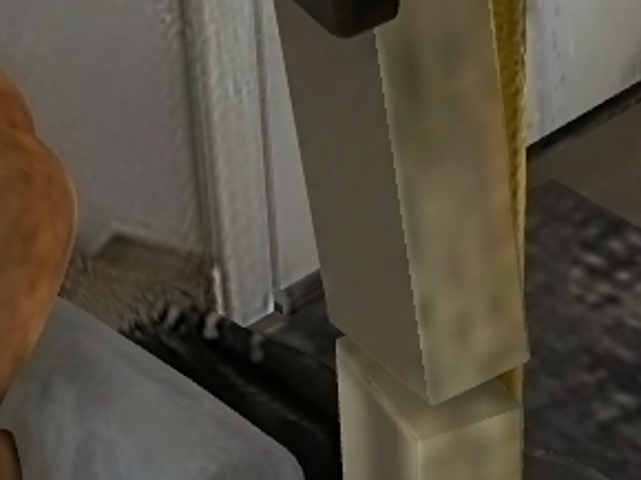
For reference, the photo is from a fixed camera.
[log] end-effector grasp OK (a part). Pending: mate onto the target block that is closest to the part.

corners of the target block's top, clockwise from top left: (332, 337), (434, 305), (526, 406), (418, 443)
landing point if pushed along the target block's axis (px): (428, 370)
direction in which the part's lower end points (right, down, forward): [0.10, 0.82, 0.56]
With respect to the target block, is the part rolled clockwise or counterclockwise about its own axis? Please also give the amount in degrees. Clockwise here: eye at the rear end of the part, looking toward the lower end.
6 deg counterclockwise
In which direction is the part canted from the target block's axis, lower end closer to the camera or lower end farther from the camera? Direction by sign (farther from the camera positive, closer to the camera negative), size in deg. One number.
-2
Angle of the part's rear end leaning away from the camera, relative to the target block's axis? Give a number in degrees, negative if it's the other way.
+2
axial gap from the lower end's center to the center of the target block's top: 4.6 mm
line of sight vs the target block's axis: 53 deg
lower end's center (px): (428, 341)
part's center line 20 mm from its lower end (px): (410, 206)
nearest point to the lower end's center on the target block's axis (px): (426, 342)
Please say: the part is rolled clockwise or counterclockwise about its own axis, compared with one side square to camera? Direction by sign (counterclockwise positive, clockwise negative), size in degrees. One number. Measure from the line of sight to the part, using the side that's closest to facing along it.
+29
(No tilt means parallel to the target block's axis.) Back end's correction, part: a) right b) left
a
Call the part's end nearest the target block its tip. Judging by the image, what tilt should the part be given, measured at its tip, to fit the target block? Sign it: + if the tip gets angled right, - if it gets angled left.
-5°
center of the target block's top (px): (427, 370)
